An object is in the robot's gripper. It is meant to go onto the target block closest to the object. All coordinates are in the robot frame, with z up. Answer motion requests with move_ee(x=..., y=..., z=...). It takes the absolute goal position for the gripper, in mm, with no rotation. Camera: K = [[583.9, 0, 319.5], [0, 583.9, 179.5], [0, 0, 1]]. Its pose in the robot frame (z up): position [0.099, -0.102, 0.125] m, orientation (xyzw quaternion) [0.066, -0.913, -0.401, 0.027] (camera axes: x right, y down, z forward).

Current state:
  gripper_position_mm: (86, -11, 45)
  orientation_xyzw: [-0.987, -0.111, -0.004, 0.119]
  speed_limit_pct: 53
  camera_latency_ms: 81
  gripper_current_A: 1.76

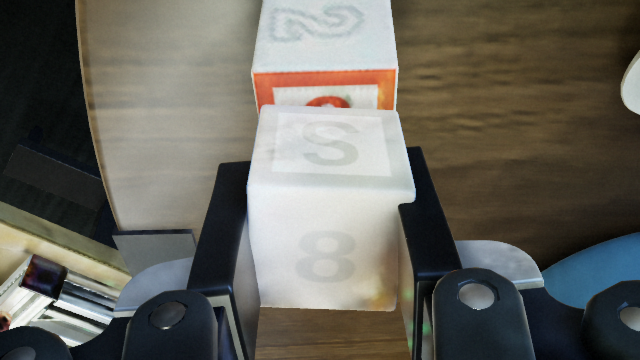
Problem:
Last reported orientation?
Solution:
[-0.987, -0.111, -0.004, 0.119]

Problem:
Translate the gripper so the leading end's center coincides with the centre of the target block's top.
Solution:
move_ee(x=87, y=-19, z=41)
